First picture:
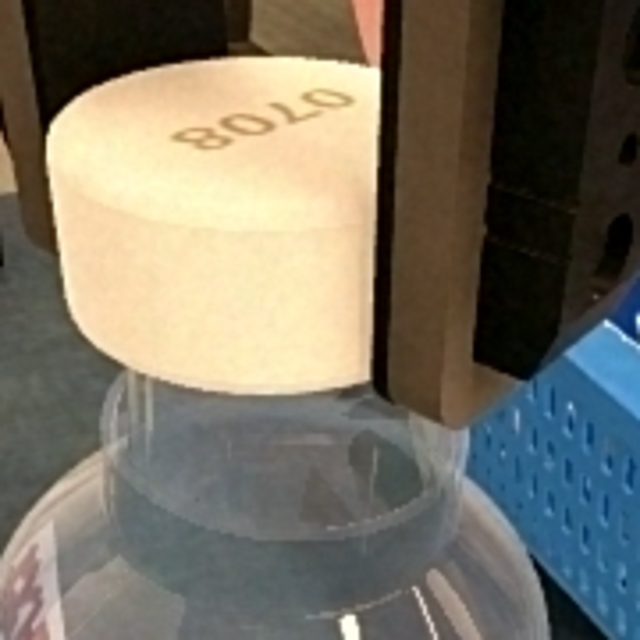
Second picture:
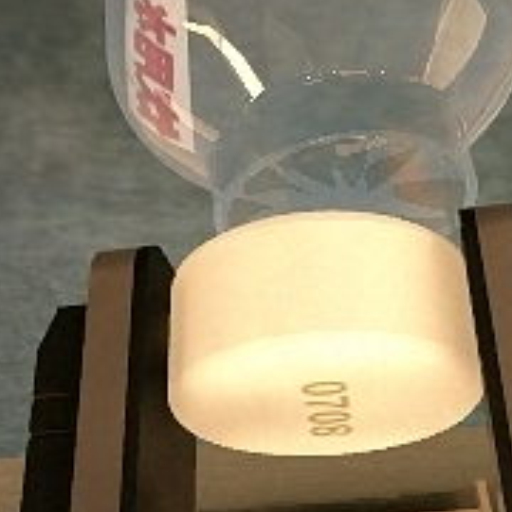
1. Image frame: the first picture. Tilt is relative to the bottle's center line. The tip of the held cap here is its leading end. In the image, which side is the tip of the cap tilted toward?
Right
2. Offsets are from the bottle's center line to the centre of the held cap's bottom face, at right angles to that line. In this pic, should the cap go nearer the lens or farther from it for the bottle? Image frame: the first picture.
Nearer
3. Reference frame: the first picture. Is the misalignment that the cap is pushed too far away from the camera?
Yes
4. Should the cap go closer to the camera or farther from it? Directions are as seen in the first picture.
Closer
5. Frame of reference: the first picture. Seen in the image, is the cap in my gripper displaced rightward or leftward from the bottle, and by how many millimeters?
Leftward, 2.2 mm
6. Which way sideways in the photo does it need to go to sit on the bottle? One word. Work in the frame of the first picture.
right
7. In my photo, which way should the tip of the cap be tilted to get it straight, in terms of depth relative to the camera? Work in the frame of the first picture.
Away from the camera
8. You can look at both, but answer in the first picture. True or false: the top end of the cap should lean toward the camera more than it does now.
True
